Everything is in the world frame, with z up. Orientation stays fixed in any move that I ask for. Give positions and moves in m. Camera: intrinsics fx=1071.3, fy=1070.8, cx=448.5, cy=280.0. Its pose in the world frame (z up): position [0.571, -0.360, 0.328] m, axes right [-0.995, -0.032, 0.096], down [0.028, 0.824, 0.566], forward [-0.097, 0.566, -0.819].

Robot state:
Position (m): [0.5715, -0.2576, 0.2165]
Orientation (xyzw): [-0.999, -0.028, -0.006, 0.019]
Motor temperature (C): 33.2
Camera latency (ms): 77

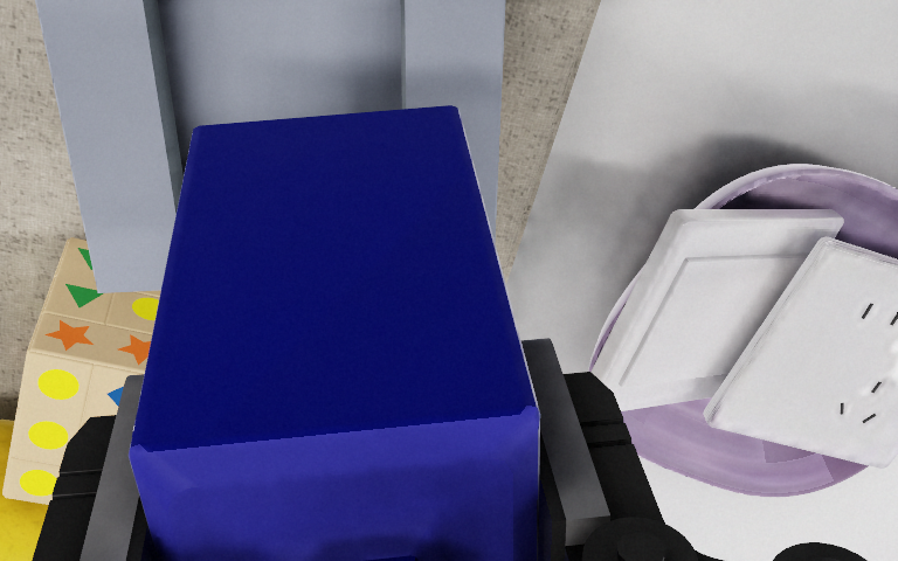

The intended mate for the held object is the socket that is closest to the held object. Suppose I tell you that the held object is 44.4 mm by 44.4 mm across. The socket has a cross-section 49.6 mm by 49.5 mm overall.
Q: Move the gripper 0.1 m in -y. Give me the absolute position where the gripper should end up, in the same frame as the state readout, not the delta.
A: [0.5715, -0.3576, 0.2165]

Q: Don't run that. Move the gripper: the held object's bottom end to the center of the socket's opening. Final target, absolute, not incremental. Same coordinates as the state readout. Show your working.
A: Now at [0.5715, -0.2576, 0.2165]
Move by [0.0104, -0.0065, -0.0365]
x: 0.5715 + 0.0104 = 0.5819
y: -0.2576 - 0.0065 = -0.2641
z: 0.2165 - 0.0365 = 0.1800
So: [0.5819, -0.2641, 0.1800]
